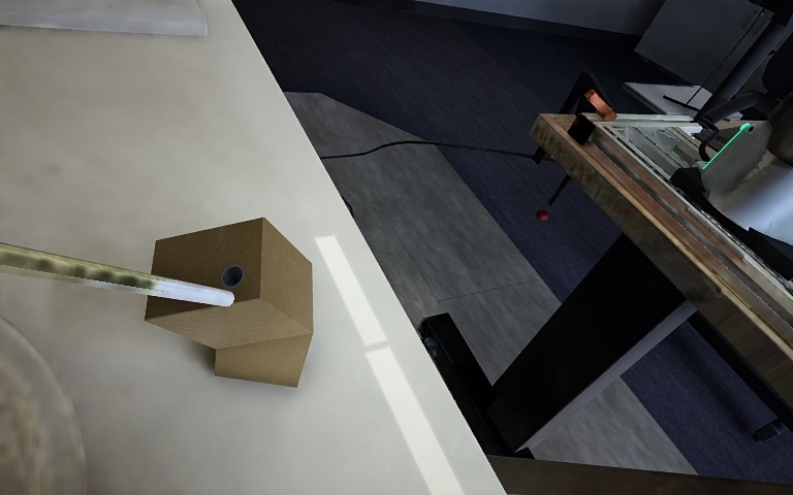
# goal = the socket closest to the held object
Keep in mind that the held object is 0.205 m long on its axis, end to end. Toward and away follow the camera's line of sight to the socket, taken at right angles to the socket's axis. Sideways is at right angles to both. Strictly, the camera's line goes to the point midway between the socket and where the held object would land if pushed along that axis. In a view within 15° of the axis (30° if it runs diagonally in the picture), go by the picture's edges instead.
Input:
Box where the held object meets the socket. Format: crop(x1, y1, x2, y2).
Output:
crop(150, 240, 270, 360)
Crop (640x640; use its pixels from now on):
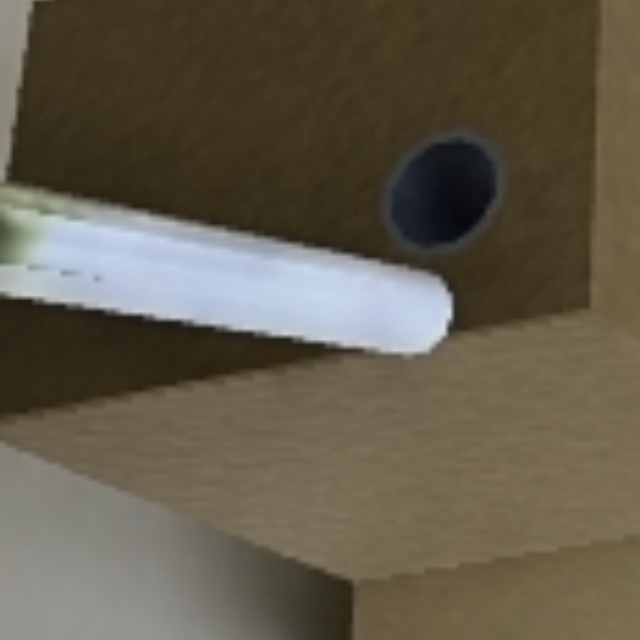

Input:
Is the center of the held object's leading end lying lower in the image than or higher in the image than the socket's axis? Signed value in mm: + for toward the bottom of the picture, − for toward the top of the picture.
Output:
6.1

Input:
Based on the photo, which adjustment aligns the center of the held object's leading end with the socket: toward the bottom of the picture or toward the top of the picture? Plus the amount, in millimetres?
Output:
6.1 mm up

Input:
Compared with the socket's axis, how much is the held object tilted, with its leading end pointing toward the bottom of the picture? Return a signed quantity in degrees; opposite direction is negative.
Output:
-11

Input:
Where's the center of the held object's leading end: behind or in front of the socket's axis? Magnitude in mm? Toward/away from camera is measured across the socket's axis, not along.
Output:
5.5 mm in front

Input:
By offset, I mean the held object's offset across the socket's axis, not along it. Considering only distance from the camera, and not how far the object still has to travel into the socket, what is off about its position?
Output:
It is too close to the camera
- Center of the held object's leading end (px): [415, 312]
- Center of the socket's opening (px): [443, 192]
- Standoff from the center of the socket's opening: 3.0 mm
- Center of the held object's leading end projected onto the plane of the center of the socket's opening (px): [446, 330]
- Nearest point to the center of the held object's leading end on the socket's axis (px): [413, 172]
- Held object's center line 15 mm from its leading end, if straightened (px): [241, 211]
